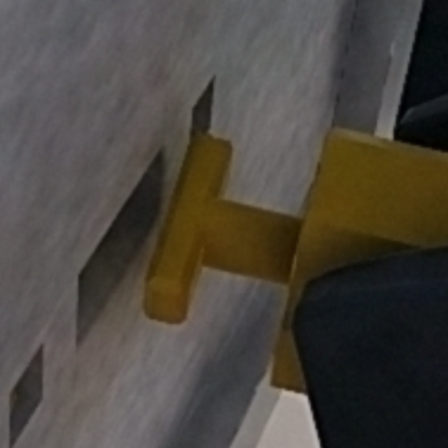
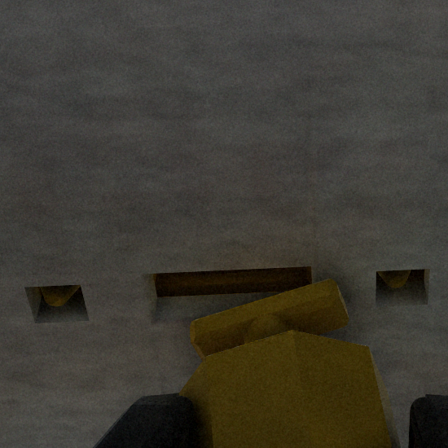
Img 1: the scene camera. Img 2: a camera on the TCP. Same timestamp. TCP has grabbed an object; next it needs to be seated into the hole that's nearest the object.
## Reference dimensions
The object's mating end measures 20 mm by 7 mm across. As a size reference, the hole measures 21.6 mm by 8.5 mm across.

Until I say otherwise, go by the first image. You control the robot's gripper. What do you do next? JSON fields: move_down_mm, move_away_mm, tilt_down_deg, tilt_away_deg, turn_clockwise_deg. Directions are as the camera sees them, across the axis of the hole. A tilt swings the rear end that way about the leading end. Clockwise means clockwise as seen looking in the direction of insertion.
{"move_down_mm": 3.3, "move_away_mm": -3.6, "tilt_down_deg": 2, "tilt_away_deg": -7, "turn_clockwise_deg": 14}

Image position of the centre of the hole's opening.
(122, 244)

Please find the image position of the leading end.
(167, 221)

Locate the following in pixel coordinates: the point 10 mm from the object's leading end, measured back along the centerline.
(264, 245)

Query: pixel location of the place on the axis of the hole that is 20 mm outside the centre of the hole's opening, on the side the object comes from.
(316, 300)

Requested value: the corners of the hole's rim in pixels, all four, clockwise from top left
(163, 147), (158, 216), (78, 346), (81, 275)

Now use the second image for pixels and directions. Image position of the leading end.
(267, 310)

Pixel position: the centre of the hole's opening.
(231, 296)

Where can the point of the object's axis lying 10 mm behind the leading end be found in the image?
(276, 373)

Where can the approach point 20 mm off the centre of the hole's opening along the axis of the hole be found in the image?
(225, 423)

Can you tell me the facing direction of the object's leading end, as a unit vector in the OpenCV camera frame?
[-0.19, -0.65, 0.73]

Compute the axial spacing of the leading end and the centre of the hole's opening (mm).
3 mm

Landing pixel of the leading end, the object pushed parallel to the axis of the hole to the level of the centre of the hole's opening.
(267, 293)

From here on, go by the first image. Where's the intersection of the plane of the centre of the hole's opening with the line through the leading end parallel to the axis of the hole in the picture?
(140, 214)
